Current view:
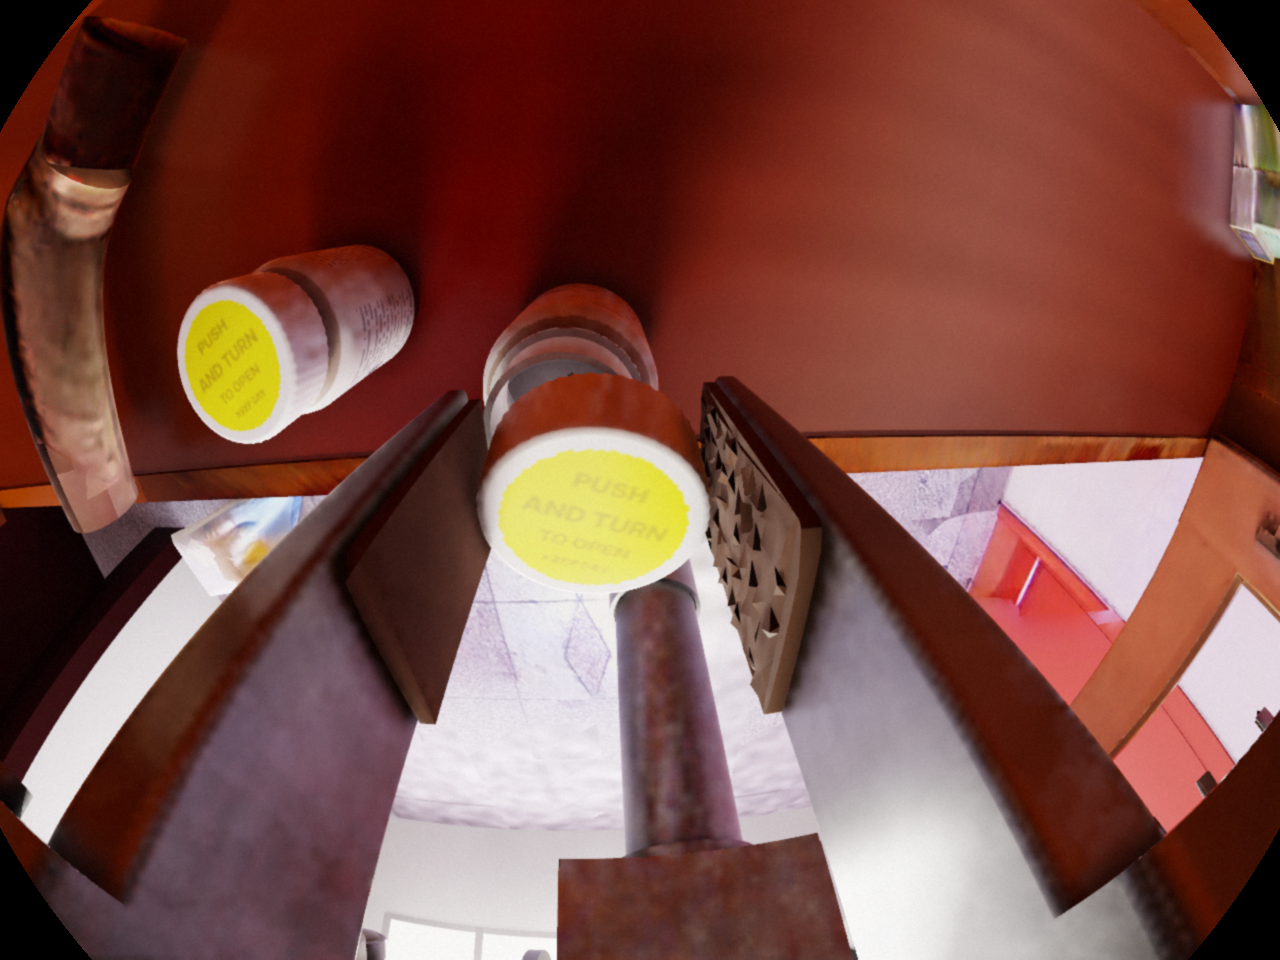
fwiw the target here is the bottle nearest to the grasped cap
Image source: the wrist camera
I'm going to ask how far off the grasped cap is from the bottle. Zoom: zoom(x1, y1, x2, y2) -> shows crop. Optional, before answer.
zoom(370, 220, 800, 650)
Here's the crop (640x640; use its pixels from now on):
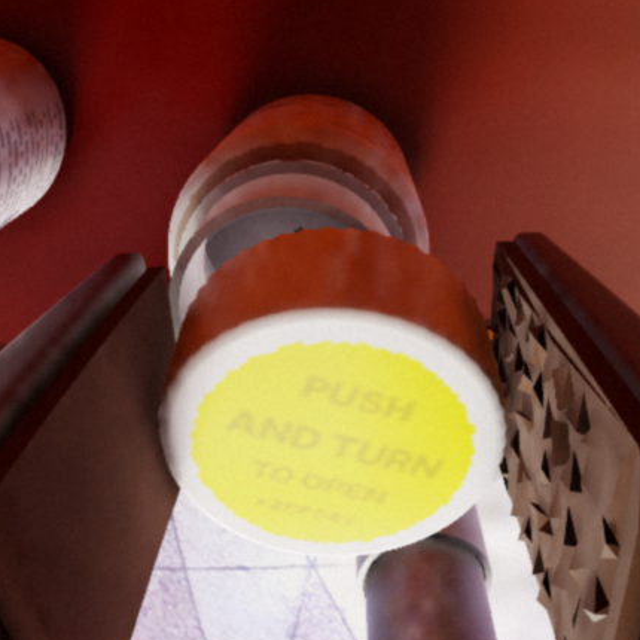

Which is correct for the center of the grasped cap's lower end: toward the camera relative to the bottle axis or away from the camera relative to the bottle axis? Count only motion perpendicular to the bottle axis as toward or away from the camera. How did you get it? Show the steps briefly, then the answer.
Leading end at [334, 366], bottle at [284, 312]
Gap along the axis ≈ 9.6 mm
Pushed straight on, it lands at [335, 333]
Its miss has a component of 14.8 px away from the camera
Scale that way ≈ 7.03 px/mm
Offset = 14.8 / 7.03 = 2.1 mm
Answer: away

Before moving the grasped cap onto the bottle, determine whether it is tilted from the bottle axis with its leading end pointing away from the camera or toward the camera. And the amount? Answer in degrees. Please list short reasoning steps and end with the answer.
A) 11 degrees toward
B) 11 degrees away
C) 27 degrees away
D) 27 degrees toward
If it were straight, the grasped cap would be seen about 27° from end-on
It's seen about 38° from end-on
Its tail end leans 38 - 27 = 11° away from the camera, so its leading end points toward the camera
Answer: A

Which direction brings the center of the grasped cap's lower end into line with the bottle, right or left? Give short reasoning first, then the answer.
Leading end at [334, 366], bottle at [284, 312]
Gap along the axis ≈ 9.6 mm
Pushed straight on, it lands at [335, 333]
Its miss has a component of 52.7 px right
Scale that way ≈ 7.68 px/mm
Offset = 52.7 / 7.68 = 6.9 mm
Answer: left
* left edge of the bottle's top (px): [166, 299]
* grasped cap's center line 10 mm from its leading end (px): [333, 423]
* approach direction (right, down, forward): [-0.06, -0.48, 0.88]
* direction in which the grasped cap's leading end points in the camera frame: [-0.06, -0.64, 0.76]
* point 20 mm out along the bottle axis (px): [270, 386]
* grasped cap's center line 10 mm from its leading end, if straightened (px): [332, 408]
